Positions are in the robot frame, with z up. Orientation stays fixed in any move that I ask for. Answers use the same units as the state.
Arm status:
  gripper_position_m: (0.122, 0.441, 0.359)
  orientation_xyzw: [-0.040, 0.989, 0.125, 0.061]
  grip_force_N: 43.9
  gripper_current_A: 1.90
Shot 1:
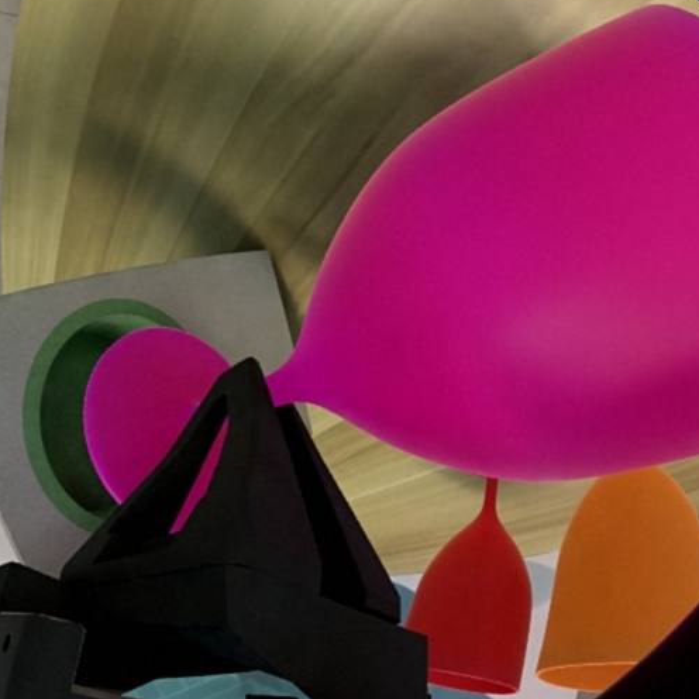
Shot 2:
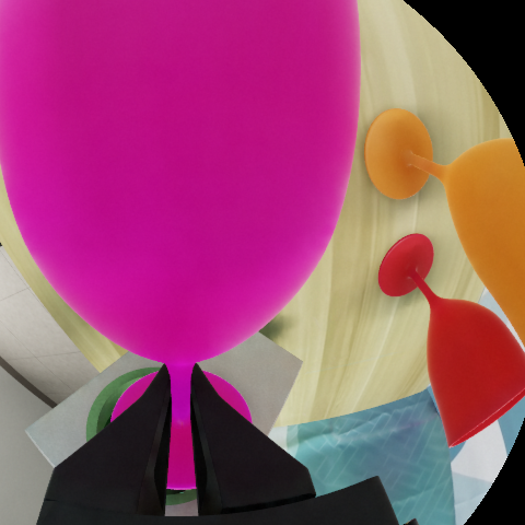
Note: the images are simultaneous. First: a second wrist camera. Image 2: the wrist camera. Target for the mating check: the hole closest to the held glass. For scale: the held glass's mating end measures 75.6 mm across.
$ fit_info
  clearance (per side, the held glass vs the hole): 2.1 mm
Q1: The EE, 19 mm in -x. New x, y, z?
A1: (0.103, 0.441, 0.359)
